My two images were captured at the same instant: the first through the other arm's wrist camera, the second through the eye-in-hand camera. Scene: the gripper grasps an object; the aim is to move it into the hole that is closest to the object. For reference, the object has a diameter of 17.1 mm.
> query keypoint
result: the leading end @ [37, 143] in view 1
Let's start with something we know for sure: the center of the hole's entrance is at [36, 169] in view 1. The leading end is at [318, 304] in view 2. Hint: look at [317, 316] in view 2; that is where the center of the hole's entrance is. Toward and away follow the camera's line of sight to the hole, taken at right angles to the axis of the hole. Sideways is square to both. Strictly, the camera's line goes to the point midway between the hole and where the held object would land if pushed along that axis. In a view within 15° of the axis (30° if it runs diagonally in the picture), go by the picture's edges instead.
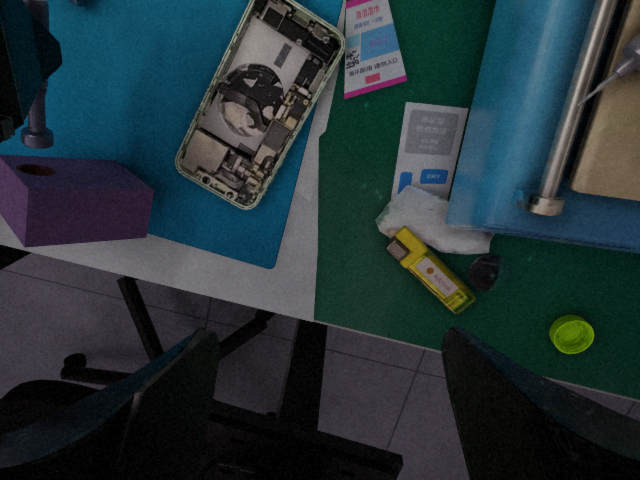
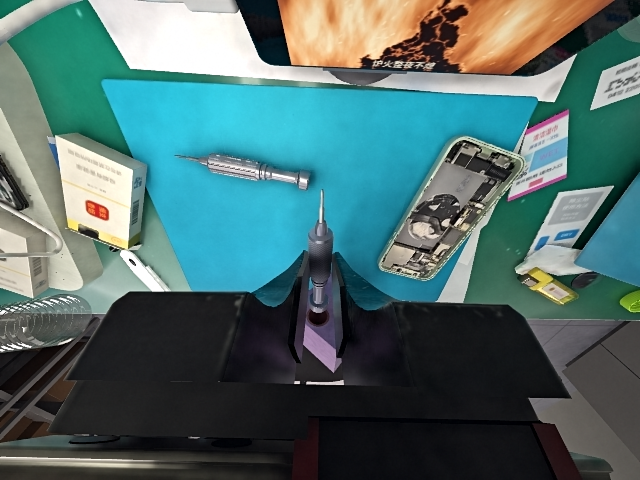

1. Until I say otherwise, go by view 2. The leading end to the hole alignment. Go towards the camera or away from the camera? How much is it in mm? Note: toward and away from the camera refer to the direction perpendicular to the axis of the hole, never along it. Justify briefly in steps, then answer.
View 2: leading end at [318, 304], hole at [317, 316]
View 1: leading end at [37, 143], hole at [36, 169]
Let g be the gap along the axis, d the offset away from view 2's camera, and s the offset to the right in view 2
s ≈ 0.1 mm
In view 2 it looks 9.9 mm out along the axis: 0.58 g + 0.81 d = 9.9
In view 1 it looks 16.4 mm out along the axis: 0.95 g + 0.27 d - 0.18 s = 16.4
Solving: g = 17.3 mm, d = -0.2 mm
Answer: 0.2 mm away
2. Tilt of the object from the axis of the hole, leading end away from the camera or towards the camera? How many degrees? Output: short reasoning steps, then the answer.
Leading end at [318, 304]
50 mm back along its center line: [319, 268]
If it were straight, that would be at [321, 260]
The difference has a component of 6.9 px towards the camera
At about 0.9 px/mm, that's 6.9 / 0.9 = 7.7 mm
Its rear end leans asin(7.7 / 50) = 9° that way, so its leading end points away from the camera
Answer: 9 degrees away
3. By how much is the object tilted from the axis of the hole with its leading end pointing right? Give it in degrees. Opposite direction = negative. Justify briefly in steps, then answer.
Leading end at [318, 304]
50 mm back along its center line: [319, 268]
If it were straight, that would be at [321, 260]
The difference has a component of 0.7 px left
At about 1.36 px/mm, that's 0.7 / 1.36 = 0.5 mm
Its rear end leans asin(0.5 / 50) = 1° that way, so its leading end points right
Answer: 1
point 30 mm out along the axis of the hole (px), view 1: [39, 123]
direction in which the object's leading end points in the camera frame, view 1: [-0.26, 0.83, 0.49]
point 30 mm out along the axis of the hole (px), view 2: [319, 294]
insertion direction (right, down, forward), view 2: [-0.04, 0.83, 0.56]
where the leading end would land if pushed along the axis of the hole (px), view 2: [317, 316]
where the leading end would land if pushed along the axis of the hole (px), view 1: [36, 170]
